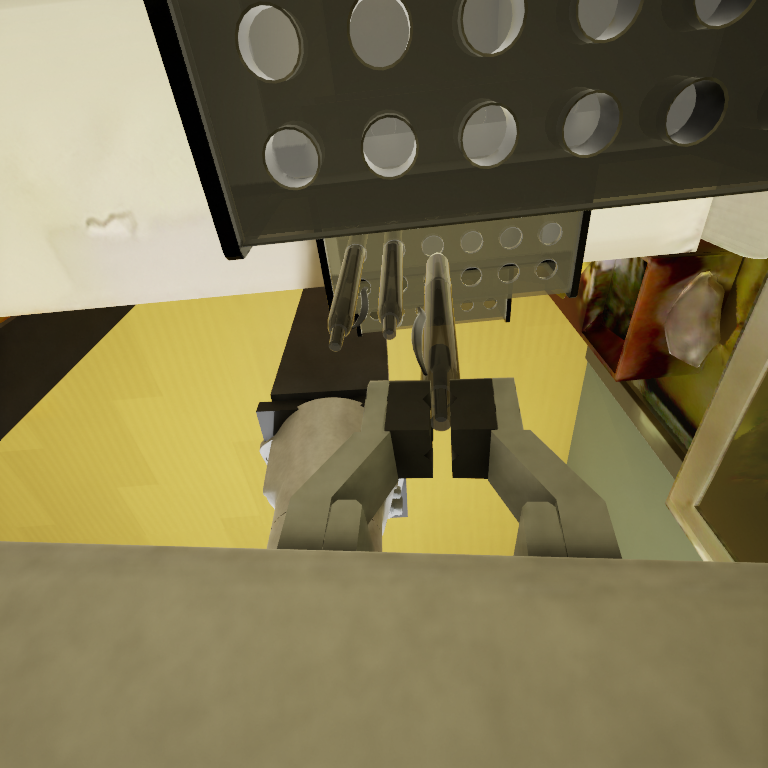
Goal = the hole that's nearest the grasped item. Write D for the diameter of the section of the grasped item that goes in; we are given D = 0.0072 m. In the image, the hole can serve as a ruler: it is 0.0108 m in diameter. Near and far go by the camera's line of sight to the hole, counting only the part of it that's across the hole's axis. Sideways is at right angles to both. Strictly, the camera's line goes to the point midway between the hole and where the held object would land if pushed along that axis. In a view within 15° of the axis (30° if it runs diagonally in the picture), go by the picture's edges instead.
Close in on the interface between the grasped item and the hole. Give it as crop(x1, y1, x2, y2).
crop(380, 210, 480, 310)
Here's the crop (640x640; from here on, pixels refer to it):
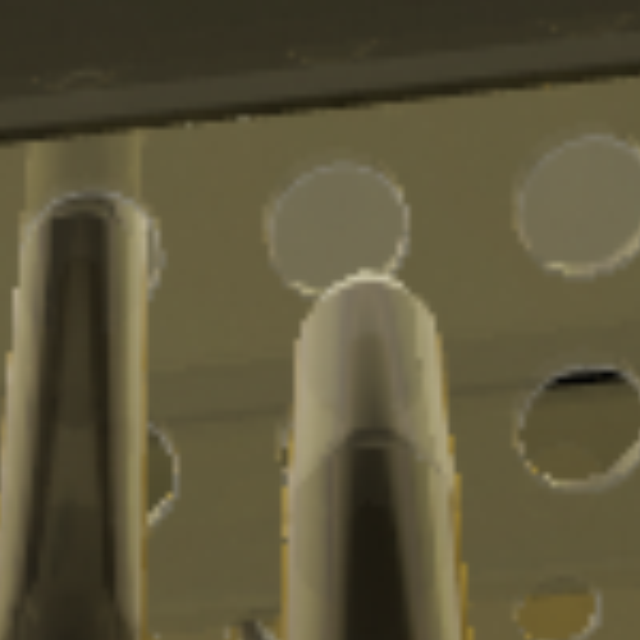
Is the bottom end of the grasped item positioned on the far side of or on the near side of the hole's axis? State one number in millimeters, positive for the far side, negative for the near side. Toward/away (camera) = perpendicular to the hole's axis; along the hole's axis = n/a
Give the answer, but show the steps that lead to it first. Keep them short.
Leading end at x=366, y=293, hole at x=339, y=235
Gap along the axis ≈ 16.4 mm
Pushed straight in, it lands at x=343, y=225
Its miss has a component of 8.2 px to the near side
Scale that way ≈ 11.83 px/mm
Offset = 8.2 / 11.83 = 0.7 mm
So: -0.7
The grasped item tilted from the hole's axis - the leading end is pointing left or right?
right
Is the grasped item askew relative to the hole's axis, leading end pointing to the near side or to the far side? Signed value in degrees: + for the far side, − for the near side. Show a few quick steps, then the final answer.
If it were straight, the grasped item would be seen about 21° from end-on
It's seen about 15° from end-on
Its rear end leans 21 - 15 = 6° to the near side, so its leading end points to the far side
So: 6
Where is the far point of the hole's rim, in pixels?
x=360, y=296
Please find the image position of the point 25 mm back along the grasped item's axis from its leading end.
x=369, y=387
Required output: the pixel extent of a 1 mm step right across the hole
12.4
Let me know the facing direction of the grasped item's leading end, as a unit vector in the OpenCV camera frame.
[0.10, -0.51, 0.86]
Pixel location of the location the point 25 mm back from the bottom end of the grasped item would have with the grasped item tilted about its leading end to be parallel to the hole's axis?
x=408, y=414
